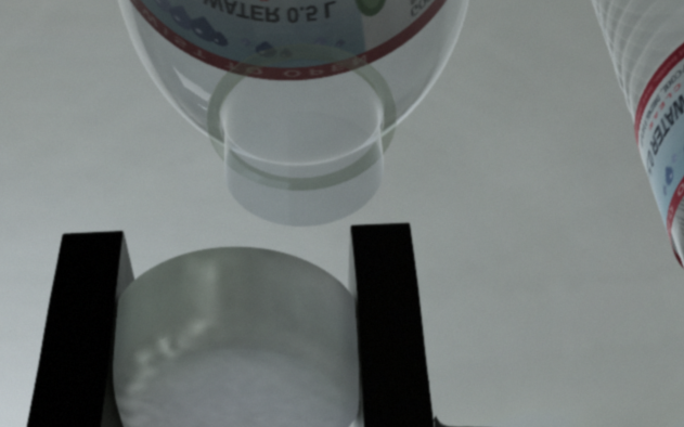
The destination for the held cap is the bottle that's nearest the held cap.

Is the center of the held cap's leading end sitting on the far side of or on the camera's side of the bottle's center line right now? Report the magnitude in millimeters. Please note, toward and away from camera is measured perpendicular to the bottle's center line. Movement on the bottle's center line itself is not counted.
6.7 mm to the camera's side
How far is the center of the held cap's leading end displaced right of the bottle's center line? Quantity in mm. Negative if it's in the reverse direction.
-8.8
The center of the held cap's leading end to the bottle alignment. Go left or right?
right
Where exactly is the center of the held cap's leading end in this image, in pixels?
(237, 326)
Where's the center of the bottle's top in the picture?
(304, 172)
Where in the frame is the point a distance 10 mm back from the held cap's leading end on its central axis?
(237, 399)
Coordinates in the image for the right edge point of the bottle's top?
(384, 171)
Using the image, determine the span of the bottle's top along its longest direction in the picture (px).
160
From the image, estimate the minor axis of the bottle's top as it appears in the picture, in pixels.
115
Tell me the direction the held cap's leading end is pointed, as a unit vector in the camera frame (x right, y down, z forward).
[-0.04, -0.76, 0.65]
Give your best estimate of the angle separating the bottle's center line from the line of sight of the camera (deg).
44
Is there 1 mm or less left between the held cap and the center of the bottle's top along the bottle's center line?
no
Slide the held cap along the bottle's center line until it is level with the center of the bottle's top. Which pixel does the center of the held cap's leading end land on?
(239, 137)
